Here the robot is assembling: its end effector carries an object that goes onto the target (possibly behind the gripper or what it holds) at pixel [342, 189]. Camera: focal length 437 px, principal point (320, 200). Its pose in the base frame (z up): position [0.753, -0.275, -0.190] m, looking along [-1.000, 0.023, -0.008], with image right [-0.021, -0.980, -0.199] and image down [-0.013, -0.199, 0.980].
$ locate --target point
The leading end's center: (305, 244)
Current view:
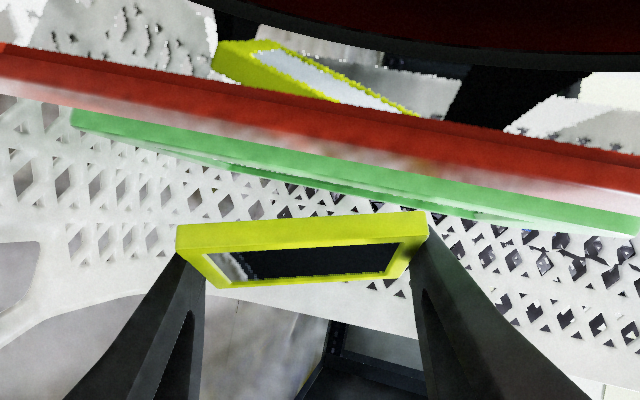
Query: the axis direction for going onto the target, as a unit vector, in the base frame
[0.00, 0.00, -1.00]

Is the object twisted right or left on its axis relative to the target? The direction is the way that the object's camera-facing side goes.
Right

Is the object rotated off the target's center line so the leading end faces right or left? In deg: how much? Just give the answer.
Left, 14°

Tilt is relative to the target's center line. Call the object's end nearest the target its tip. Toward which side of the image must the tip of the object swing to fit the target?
Right

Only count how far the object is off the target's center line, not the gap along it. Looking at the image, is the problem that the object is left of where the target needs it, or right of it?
It's left of it.

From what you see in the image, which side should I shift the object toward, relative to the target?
The right

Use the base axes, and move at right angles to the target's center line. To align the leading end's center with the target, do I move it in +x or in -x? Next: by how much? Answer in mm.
Hard to tell from this view: somewhere between 12.0 mm -x and 11.0 mm +x. A closer look or another angle would help.

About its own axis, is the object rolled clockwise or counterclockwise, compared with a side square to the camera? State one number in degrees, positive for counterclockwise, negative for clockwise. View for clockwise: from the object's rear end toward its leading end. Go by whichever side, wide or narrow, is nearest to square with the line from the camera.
1

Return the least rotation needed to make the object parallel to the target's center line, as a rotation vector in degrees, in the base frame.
[-15, -22, 0]

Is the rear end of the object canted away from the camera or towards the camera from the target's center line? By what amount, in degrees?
Towards, 23°

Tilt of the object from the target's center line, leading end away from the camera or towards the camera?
Away

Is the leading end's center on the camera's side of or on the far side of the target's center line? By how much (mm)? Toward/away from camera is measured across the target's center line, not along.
Hard to tell from this view: probably between 12.0 mm to the camera's side and 10.0 mm to the far side. A closer look or another angle would help.

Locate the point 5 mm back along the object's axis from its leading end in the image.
(305, 263)

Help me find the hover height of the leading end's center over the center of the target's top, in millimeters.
15.7 mm

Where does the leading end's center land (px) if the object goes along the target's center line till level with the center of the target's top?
(317, 184)

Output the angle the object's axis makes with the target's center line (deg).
27°
